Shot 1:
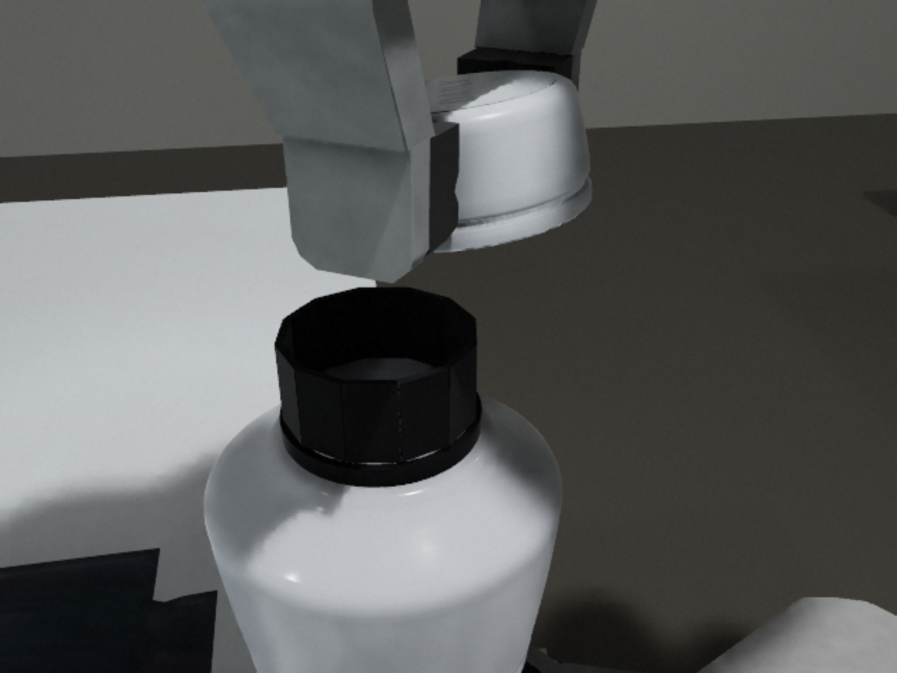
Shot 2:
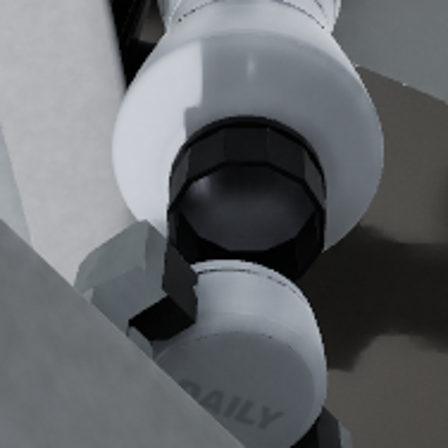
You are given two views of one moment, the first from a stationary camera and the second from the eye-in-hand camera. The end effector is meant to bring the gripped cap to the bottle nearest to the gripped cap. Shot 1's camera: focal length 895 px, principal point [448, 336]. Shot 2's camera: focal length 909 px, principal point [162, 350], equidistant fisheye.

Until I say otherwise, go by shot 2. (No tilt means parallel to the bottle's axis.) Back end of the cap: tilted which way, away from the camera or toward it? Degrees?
Toward the camera, 4°

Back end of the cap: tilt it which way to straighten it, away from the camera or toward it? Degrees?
Away from the camera, 4°

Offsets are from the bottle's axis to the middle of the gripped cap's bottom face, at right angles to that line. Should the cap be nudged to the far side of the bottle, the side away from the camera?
No

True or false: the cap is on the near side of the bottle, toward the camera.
False

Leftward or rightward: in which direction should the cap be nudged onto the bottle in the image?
Rightward

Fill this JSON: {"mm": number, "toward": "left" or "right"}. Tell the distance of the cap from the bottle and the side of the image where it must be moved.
{"mm": 4.8, "toward": "right"}

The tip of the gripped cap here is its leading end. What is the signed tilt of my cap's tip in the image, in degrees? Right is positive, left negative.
-8°
